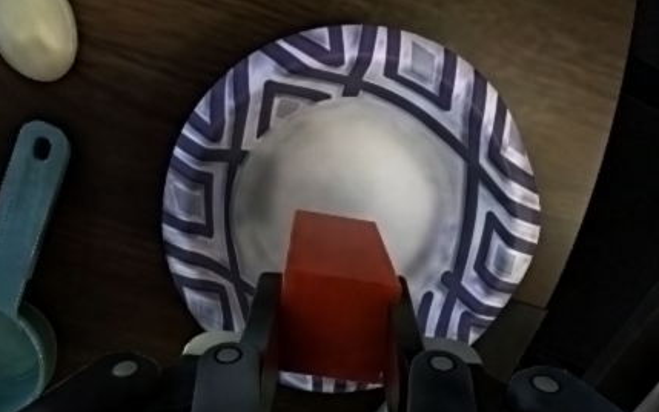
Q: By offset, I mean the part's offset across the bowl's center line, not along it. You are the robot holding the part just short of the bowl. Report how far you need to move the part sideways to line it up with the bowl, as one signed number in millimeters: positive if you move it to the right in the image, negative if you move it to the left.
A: +7.1 mm

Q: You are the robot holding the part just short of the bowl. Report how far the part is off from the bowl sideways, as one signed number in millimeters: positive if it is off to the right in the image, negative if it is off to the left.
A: -7.1 mm

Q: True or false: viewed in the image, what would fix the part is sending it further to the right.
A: True

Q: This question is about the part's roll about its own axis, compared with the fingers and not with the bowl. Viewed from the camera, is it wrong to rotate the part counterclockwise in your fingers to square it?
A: No

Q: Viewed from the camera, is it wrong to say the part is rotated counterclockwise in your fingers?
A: Yes

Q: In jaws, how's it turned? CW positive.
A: +7°
